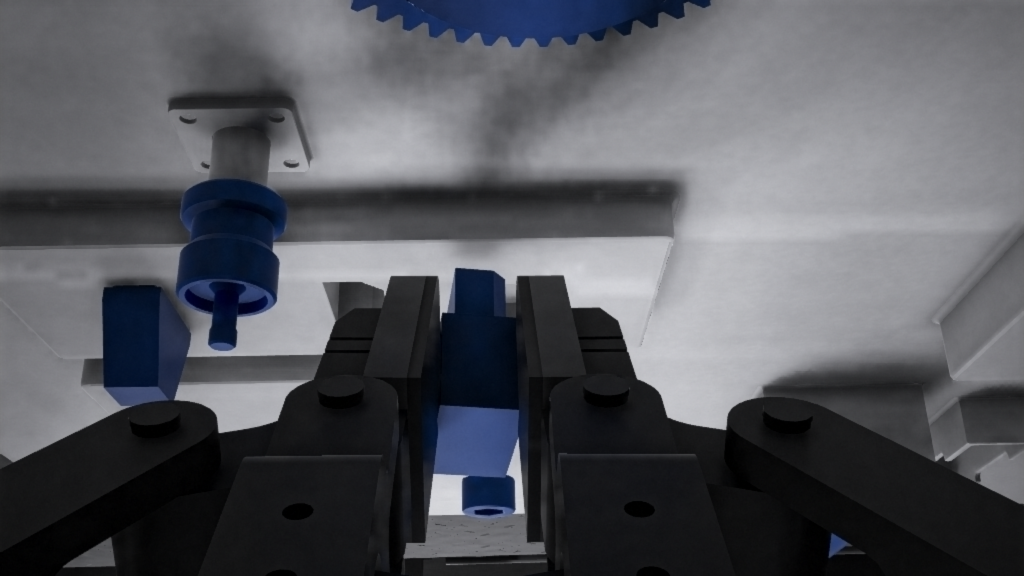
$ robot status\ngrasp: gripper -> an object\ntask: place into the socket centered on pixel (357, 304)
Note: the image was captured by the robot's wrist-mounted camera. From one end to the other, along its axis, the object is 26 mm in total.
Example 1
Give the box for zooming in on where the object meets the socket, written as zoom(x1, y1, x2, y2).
zoom(260, 70, 760, 570)
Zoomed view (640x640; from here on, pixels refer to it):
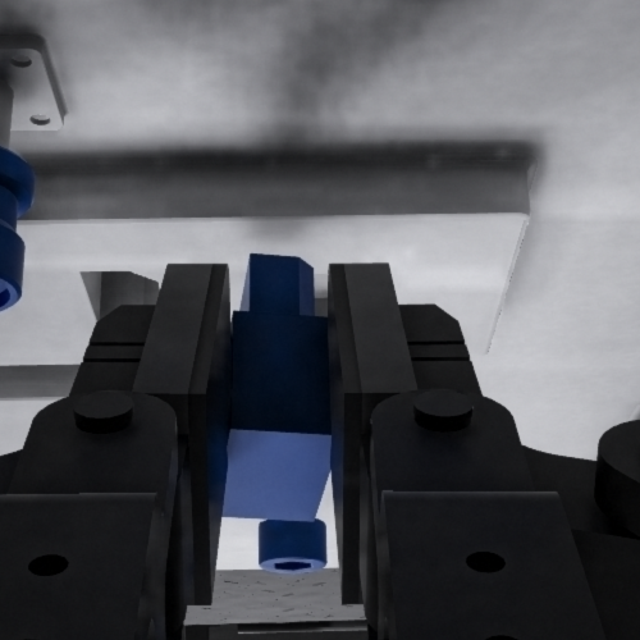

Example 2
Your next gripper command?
Tilt the object's tail end 11 degrees away from the viewer, pivoting on its leading end. Move the object 19.9 mm to the left and 22.6 mm away from the viewer. Then slide it straight in.
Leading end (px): (274,295)
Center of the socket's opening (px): (124,300)
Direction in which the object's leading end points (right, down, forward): [-0.02, -0.81, 0.59]
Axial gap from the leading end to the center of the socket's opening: 8.9 mm
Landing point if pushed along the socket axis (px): (274,231)
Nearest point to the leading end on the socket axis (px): (122,359)
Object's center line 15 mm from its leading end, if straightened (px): (275,408)
